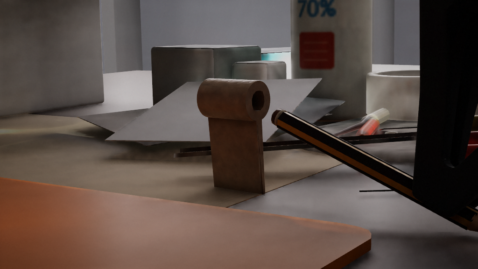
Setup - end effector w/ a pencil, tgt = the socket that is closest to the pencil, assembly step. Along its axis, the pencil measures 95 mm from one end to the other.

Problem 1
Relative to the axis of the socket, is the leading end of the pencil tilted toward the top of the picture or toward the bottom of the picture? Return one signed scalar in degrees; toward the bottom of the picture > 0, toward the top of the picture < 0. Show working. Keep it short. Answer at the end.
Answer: Leading end at [275, 115]
50 mm back along its center line: [383, 172]
If it were straight, that would be at [396, 124]
The difference has a component of 49.0 px toward the bottom of the picture
At about 3.0 px/mm, that's 49.0 / 3.0 = 16.3 mm
Its back end leans asin(16.3 / 50) = 19° that way, so its leading end points toward the top of the picture
Answer: -19

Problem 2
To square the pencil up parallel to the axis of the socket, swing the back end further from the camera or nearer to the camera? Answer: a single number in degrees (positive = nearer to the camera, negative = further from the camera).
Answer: -1

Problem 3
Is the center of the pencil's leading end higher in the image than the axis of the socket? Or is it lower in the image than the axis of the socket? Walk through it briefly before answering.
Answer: Leading end at [275, 115], socket at [258, 100]
Gap along the axis ≈ 8.4 mm
Pushed straight in, it lands at [257, 114]
Its miss has a component of 13.2 px toward the bottom of the picture
Scale that way ≈ 2.63 px/mm
Offset = 13.2 / 2.63 = 5.0 mm
Answer: Lower
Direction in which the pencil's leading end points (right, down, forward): [-0.70, -0.40, 0.60]
